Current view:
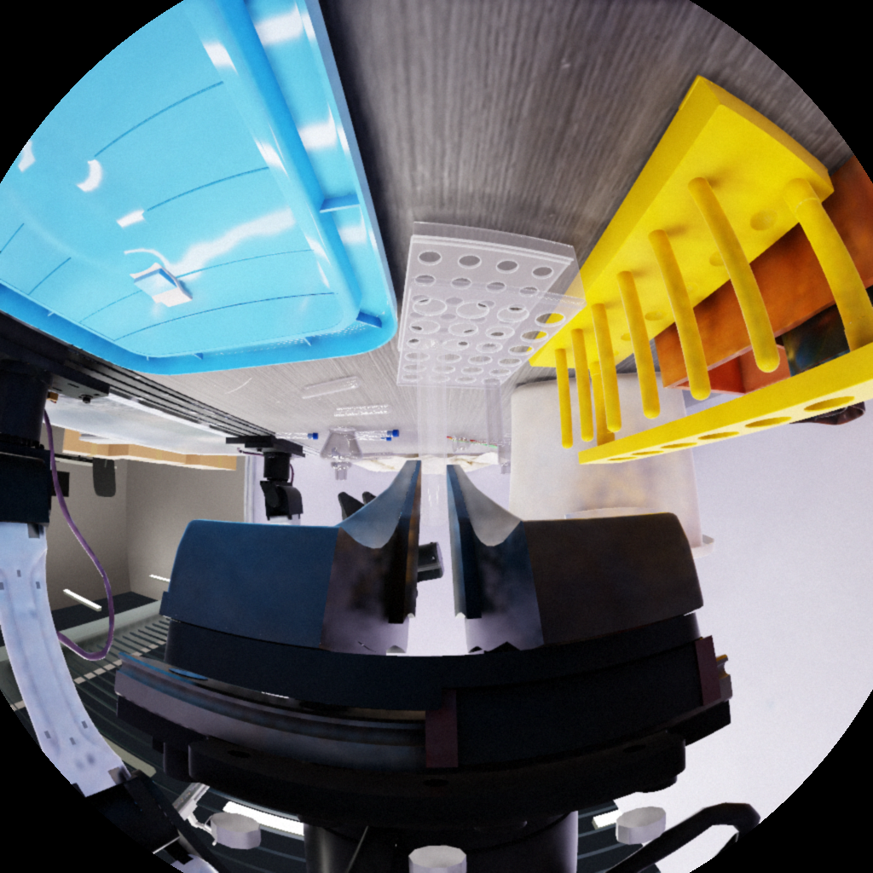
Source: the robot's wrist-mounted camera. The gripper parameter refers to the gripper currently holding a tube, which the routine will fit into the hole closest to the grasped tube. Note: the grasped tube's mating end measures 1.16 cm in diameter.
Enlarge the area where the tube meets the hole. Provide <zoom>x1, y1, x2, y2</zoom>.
<zoom>340, 230, 540, 430</zoom>
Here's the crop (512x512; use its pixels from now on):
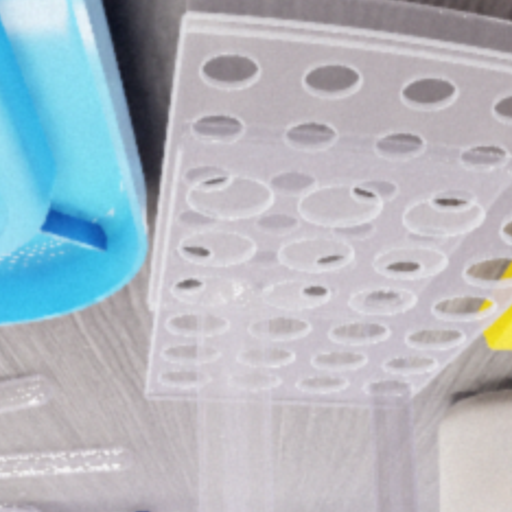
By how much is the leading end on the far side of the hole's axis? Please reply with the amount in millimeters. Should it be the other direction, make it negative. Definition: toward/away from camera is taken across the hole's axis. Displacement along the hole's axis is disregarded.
1.7
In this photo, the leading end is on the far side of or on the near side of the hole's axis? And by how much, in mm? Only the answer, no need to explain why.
1.7 mm to the far side
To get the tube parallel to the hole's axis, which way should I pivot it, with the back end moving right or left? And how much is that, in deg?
0.8 degrees left
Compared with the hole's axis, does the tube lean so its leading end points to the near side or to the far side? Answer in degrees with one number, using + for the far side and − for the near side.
-14.8
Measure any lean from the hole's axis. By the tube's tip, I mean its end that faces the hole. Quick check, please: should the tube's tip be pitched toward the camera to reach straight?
No
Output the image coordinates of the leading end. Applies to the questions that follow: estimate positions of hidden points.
(231, 276)
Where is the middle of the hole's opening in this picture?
(230, 199)
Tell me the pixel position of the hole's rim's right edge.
(272, 199)
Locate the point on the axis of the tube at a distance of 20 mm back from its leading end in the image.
(234, 399)
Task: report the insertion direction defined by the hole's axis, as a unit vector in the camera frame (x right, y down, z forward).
[-0.01, -0.99, 0.16]
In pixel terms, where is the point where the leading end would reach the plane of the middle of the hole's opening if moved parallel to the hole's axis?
(231, 204)
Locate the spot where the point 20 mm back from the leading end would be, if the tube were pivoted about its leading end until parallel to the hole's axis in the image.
(232, 393)
